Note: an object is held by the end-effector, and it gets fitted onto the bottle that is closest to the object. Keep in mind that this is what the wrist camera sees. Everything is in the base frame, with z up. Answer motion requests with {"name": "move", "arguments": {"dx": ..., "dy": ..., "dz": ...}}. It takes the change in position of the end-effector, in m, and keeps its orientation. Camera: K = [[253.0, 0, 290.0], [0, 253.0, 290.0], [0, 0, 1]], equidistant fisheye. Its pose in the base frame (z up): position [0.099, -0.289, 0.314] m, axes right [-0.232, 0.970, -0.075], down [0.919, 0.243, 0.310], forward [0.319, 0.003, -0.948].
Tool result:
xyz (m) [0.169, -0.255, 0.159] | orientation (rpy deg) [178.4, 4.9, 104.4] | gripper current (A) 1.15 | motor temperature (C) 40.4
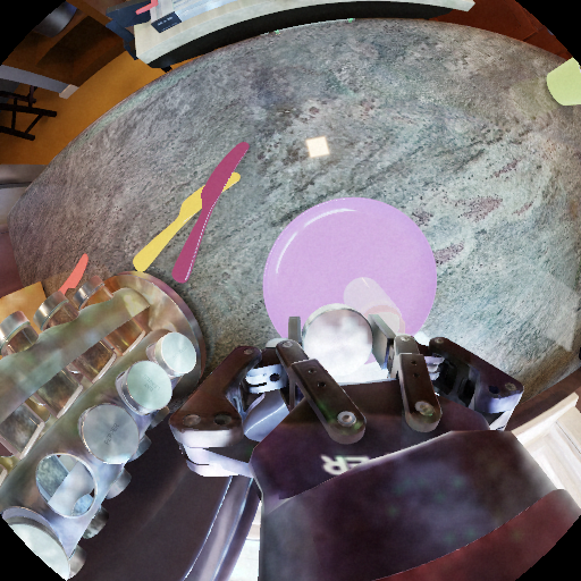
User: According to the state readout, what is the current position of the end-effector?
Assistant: [0.169, -0.255, 0.159]

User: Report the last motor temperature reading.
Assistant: 40.4 C
